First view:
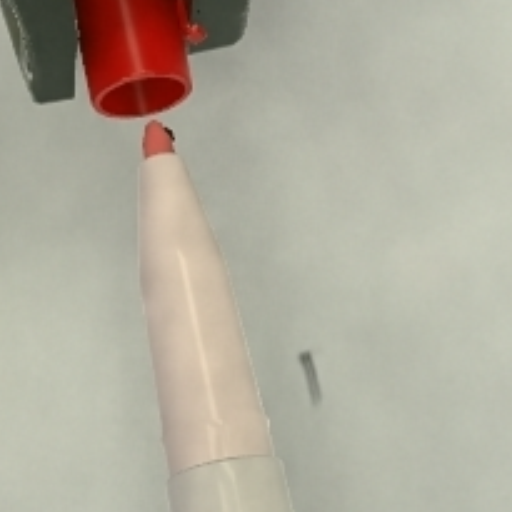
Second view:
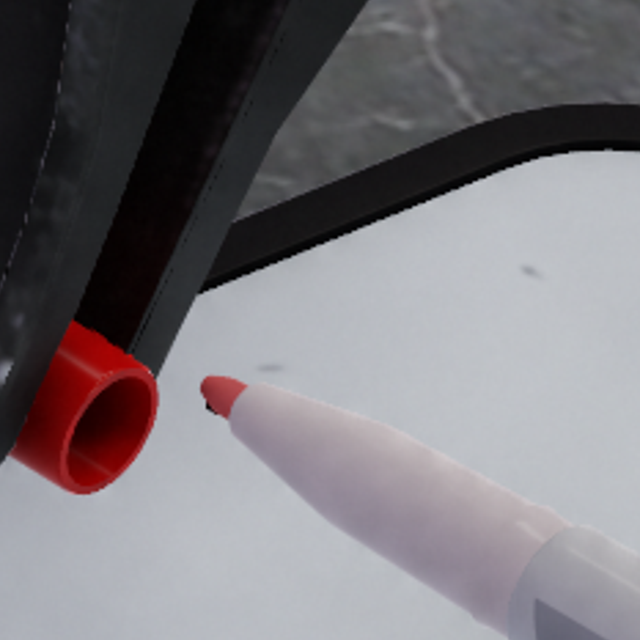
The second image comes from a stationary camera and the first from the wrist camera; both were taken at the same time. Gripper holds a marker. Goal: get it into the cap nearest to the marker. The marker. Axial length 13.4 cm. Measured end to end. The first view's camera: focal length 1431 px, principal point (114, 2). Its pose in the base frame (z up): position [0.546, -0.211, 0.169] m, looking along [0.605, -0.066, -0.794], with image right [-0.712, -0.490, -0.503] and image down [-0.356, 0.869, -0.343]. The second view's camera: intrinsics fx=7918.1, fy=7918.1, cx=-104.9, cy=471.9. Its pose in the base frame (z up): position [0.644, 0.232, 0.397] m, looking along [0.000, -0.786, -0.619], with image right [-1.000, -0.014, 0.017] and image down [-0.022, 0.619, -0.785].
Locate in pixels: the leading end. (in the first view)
(153, 121)

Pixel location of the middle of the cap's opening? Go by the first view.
(142, 96)

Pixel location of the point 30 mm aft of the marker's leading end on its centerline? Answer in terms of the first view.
(217, 438)

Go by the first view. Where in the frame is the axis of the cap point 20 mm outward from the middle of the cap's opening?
(182, 286)

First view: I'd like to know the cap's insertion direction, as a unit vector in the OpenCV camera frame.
[-0.18, -0.87, 0.47]

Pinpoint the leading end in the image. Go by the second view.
(204, 383)

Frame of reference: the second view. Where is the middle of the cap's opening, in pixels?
(109, 431)

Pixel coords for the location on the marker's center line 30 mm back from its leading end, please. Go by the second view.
(523, 571)

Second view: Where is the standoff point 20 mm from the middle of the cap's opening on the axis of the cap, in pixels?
(315, 561)

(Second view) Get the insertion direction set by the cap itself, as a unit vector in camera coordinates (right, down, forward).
[-0.71, -0.46, 0.54]

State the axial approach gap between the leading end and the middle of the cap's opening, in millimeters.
5.7 mm

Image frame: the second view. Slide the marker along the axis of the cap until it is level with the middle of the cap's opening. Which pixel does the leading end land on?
(145, 346)

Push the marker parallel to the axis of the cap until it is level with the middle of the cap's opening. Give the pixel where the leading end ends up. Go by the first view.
(142, 67)

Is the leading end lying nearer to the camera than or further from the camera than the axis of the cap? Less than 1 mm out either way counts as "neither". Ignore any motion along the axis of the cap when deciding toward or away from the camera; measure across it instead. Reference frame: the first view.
nearer

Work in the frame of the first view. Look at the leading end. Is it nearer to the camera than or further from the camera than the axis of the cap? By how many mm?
nearer, 6.7 mm

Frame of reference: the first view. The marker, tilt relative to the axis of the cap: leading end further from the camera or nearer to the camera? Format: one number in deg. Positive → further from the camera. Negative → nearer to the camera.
+1

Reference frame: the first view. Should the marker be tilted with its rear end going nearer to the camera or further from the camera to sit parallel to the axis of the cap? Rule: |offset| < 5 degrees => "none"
none

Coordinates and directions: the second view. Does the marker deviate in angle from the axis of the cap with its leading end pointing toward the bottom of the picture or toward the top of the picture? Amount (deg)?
down, 1 degree
